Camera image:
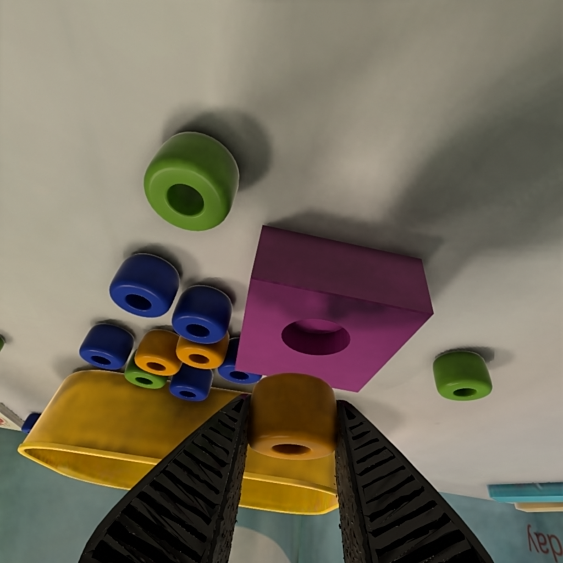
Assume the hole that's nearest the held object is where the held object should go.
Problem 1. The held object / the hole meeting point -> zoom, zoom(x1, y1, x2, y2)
zoom(130, 230, 390, 490)
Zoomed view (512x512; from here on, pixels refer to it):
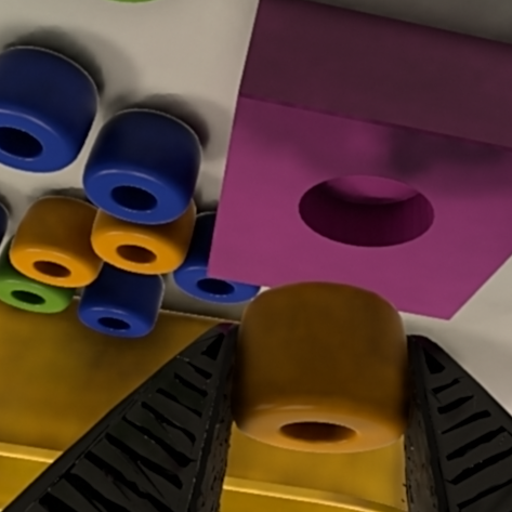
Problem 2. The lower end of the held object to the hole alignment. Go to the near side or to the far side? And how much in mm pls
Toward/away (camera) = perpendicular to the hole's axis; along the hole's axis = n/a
Far side, 14 mm
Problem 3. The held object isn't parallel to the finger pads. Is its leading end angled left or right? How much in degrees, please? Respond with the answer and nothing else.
0 degrees
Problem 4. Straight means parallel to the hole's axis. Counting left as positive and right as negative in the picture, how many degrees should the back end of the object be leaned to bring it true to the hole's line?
3°
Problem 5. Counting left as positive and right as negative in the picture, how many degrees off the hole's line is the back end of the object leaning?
-3°
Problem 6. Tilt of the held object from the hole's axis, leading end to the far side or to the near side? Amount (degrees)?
0 degrees
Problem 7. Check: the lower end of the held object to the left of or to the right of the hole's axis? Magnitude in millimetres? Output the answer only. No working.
Left, 7 mm
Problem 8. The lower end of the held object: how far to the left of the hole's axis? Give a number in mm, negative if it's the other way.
7
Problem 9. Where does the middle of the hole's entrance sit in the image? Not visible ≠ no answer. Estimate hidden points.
[365, 214]
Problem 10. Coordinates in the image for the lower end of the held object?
[323, 311]
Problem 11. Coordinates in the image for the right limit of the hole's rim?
[434, 219]
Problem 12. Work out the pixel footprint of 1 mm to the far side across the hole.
2.4
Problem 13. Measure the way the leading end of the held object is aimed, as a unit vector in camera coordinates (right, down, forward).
[0.06, -0.75, 0.65]
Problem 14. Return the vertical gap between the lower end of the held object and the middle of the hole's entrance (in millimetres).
28 mm
